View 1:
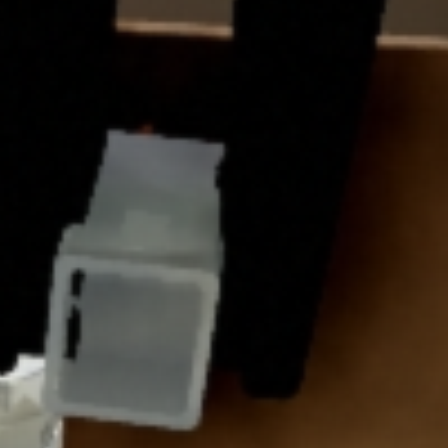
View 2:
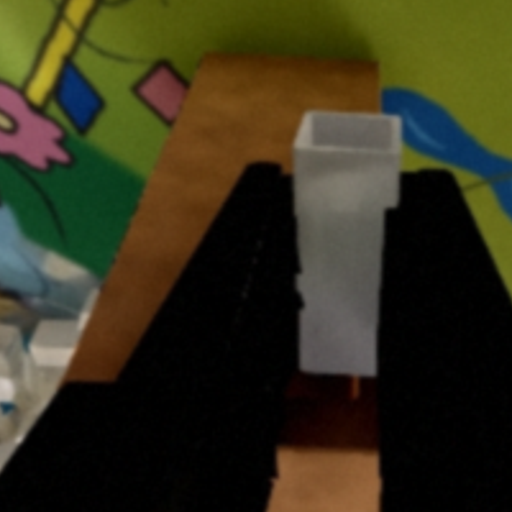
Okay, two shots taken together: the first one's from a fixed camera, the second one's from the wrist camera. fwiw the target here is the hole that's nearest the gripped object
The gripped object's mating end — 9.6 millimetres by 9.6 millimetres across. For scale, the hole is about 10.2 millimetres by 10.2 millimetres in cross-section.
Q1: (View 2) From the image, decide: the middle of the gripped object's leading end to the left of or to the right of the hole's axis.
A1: right
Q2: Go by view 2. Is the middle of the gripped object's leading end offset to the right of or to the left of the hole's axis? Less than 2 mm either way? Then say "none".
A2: right
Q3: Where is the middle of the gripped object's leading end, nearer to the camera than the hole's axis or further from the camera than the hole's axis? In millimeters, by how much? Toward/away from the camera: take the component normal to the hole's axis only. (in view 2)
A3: 0 mm
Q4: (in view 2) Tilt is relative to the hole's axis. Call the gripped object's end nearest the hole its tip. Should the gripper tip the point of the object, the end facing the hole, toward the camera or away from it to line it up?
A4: Away from it
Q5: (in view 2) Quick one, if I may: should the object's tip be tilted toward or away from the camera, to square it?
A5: Away
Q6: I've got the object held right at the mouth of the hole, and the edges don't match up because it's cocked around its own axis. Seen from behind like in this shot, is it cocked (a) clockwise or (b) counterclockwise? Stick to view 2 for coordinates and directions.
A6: a
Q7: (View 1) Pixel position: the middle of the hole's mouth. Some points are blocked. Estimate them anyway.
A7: (204, 206)
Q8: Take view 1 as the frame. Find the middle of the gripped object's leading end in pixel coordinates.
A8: (156, 202)
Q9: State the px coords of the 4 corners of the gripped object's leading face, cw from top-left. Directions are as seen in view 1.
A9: (100, 129), (229, 144), (210, 273), (87, 258)
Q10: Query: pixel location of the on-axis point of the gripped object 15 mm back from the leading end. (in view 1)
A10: (141, 278)
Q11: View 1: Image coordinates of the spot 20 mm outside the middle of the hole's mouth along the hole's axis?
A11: (189, 242)
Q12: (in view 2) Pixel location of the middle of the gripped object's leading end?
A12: (342, 346)
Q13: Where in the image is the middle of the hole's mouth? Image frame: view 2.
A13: (314, 359)
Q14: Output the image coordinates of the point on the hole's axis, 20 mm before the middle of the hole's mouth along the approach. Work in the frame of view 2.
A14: (317, 231)
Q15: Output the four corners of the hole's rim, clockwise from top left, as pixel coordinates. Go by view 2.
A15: (274, 322), (358, 325), (358, 400), (264, 396)
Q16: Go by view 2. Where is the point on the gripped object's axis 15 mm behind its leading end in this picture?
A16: (346, 231)
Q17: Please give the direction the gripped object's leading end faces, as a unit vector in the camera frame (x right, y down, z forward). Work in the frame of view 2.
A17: [-0.04, 0.90, 0.44]
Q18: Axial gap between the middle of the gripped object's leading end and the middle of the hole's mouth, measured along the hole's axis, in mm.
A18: 3 mm
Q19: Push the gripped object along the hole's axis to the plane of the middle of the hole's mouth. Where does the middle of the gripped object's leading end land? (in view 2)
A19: (341, 362)
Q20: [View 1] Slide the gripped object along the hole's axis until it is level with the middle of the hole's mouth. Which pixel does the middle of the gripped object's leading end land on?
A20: (159, 198)
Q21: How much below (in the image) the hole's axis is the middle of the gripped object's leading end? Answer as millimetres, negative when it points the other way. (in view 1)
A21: 0
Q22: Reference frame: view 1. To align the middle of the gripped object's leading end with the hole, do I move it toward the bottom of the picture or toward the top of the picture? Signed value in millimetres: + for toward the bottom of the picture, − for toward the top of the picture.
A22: 0
